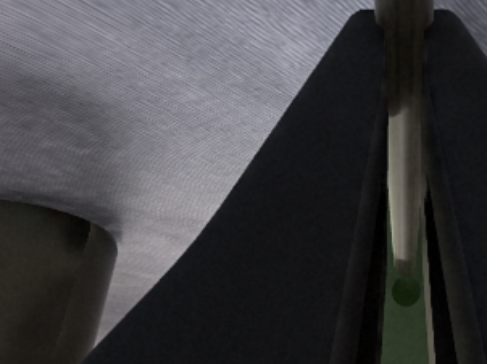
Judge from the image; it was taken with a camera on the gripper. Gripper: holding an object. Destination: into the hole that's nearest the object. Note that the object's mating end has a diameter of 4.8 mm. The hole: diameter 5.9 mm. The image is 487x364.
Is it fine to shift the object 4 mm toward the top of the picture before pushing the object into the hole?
Not yet. That move goes the wrong way. Swing the object's tail end 2° toward the top of the picture, pivoting on its leading end. Shift the object 4 mm toward the bottom of the picture. Then push it straight in.
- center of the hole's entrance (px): [406, 291]
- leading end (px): [405, 265]
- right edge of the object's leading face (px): [415, 266]
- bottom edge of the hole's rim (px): [405, 306]
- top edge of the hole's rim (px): [406, 276]
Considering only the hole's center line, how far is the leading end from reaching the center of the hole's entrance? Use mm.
Hard to tell when looking along the axis: probably 0 to 8 mm. A side view would help.
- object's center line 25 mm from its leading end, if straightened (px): [406, 223]
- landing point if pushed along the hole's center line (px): [404, 269]
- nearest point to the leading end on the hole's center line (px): [406, 287]
